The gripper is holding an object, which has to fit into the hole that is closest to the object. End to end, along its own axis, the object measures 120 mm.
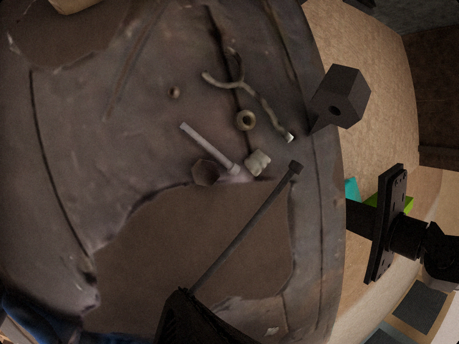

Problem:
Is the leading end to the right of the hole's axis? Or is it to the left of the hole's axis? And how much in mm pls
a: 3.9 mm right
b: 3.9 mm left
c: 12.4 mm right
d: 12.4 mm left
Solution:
b
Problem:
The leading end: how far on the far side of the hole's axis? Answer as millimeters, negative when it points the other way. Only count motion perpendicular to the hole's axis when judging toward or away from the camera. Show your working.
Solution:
Leading end at (298, 163), hole at (334, 110)
Gap along the axis ≈ 42.9 mm
Pushed straight in, it lands at (331, 102)
Its miss has a component of 5.2 px to the near side
Scale that way ≈ 0.97 px/mm
Offset = 5.2 / 0.97 = 5.4 mm
Final answer: -5.4
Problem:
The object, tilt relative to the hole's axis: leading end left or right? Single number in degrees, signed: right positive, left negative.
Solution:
4
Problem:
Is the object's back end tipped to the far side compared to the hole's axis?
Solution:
Yes
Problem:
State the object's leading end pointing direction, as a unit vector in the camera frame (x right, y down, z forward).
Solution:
[0.60, -0.80, -0.03]
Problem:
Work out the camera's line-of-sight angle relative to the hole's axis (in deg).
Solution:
54°
